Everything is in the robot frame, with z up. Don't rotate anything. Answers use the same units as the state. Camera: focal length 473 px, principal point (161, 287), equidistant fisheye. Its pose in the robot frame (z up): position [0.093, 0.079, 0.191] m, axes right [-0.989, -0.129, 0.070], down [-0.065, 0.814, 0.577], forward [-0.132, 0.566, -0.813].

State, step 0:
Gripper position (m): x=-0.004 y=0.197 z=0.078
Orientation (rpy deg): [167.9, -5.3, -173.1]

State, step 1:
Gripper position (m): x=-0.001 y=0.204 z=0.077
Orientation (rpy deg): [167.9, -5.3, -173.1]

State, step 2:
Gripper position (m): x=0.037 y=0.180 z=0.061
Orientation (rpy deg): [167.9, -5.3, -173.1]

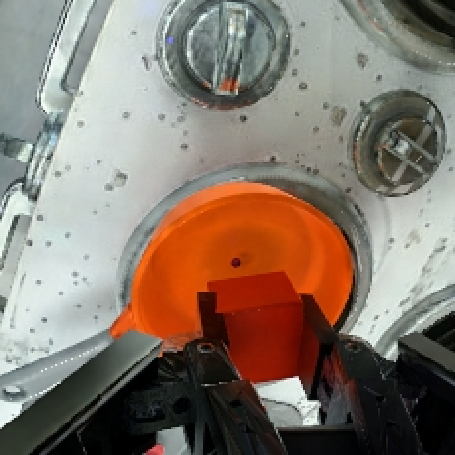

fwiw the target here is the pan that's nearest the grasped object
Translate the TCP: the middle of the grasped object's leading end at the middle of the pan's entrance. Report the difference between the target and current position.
x=0.000 y=0.000 z=-0.008
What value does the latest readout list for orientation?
[167.9, -5.3, -173.1]
